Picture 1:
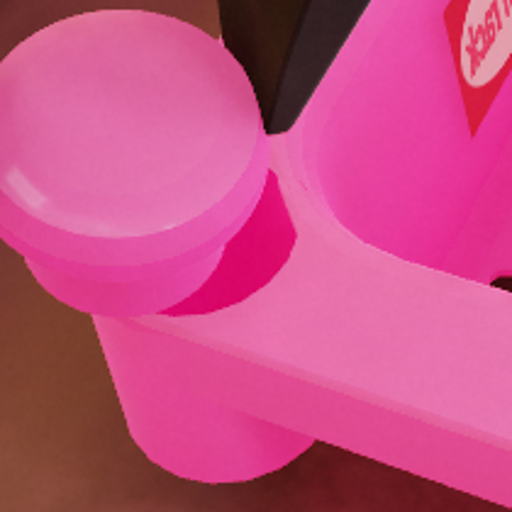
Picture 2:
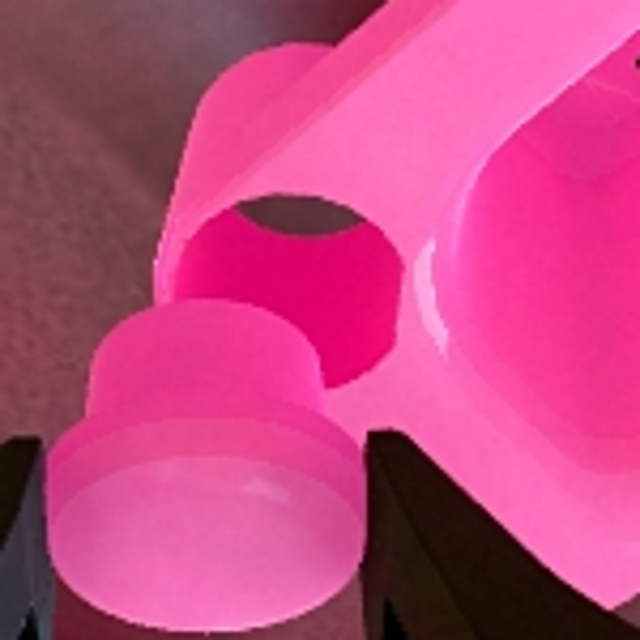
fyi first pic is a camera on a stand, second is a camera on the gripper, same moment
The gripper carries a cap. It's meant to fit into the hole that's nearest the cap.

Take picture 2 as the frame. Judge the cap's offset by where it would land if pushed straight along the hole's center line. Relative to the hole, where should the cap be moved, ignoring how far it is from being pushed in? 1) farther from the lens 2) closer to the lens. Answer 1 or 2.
2
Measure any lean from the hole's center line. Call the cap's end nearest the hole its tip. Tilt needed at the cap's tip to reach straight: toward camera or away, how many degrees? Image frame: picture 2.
Away, 10°
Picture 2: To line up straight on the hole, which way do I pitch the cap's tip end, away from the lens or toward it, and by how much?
Away from the lens, 10°
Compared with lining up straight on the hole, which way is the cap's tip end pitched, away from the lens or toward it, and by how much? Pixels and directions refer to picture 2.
Toward the lens, 10°
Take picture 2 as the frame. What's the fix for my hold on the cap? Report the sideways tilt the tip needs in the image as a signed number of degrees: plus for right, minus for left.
7°
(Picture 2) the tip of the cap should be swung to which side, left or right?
right
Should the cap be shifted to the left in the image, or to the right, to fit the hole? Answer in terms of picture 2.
It should be shifted to the right.
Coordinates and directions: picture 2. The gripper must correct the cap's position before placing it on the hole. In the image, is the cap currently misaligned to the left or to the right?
To the left
